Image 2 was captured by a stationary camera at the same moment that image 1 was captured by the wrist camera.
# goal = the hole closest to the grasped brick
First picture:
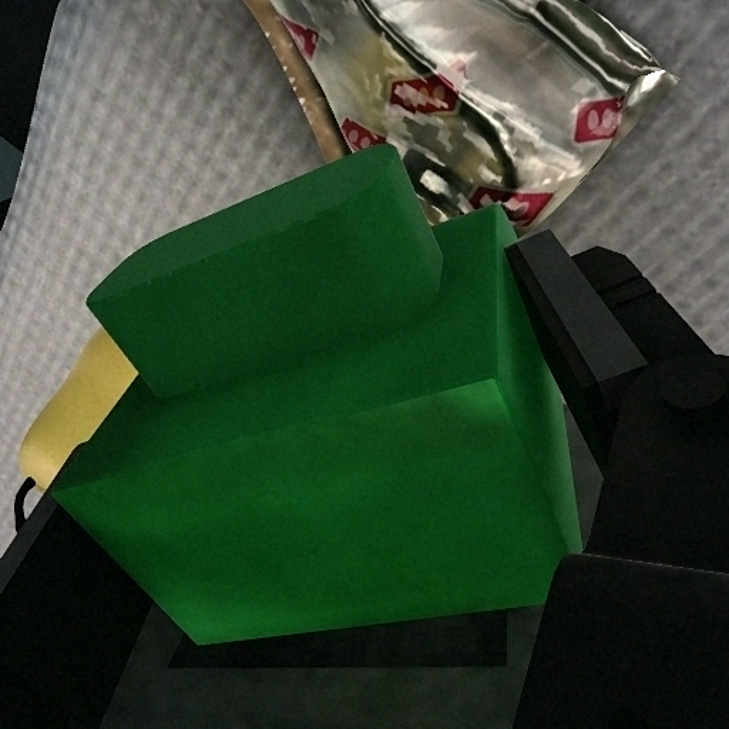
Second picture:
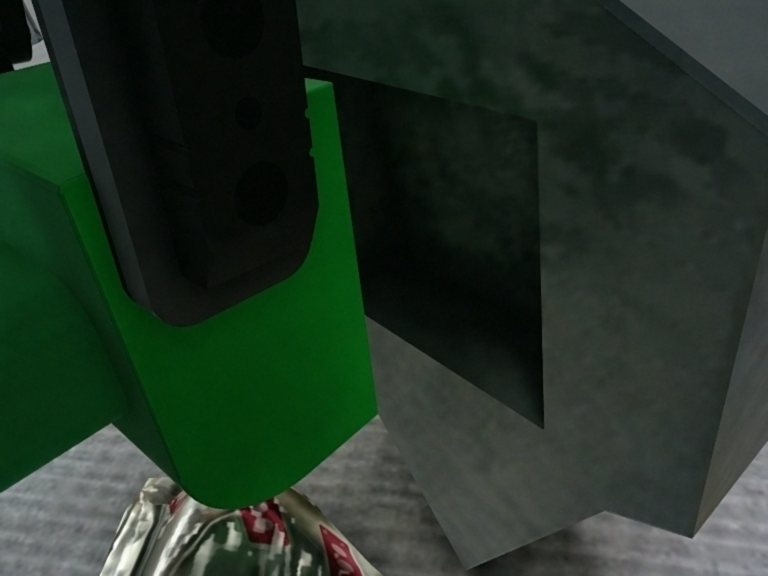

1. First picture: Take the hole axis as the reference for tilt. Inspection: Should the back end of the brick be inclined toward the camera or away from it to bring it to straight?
The back end should be inclined 3° away from the camera.
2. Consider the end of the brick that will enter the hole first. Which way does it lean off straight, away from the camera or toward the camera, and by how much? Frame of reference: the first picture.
Away from the camera, 3°
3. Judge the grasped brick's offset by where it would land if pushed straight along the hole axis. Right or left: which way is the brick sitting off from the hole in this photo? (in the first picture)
right
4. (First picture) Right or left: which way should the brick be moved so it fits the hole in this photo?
left
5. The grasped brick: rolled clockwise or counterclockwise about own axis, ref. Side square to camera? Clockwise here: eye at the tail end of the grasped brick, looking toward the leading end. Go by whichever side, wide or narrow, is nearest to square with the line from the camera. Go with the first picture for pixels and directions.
clockwise
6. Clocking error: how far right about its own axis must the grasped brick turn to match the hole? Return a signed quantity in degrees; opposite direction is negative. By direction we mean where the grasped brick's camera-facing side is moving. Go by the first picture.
0
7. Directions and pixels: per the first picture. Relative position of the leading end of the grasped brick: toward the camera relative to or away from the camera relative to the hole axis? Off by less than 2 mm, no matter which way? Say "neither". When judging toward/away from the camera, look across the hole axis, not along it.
toward
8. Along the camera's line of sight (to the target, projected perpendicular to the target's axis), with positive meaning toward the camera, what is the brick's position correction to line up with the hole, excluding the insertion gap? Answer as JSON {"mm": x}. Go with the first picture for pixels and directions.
{"mm": -16}
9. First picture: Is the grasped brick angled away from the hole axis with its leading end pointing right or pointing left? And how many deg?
right, 9°
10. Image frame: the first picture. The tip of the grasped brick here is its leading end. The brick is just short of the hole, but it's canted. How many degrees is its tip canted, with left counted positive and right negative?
-9°
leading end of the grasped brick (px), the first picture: (394, 475)
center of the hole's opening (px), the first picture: (357, 539)
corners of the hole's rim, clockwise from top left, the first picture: (270, 465), (509, 438), (506, 666), (166, 668)
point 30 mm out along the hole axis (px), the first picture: (315, 430)
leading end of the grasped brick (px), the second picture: (240, 226)
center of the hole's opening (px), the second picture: (404, 239)
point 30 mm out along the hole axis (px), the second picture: (280, 318)
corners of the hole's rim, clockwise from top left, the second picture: (271, 57), (536, 120), (544, 430), (339, 298)
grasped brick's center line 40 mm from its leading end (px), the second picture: (27, 332)
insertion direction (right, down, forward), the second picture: [0.74, -0.50, 0.44]
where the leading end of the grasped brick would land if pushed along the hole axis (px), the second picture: (342, 171)
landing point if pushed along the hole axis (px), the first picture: (426, 571)
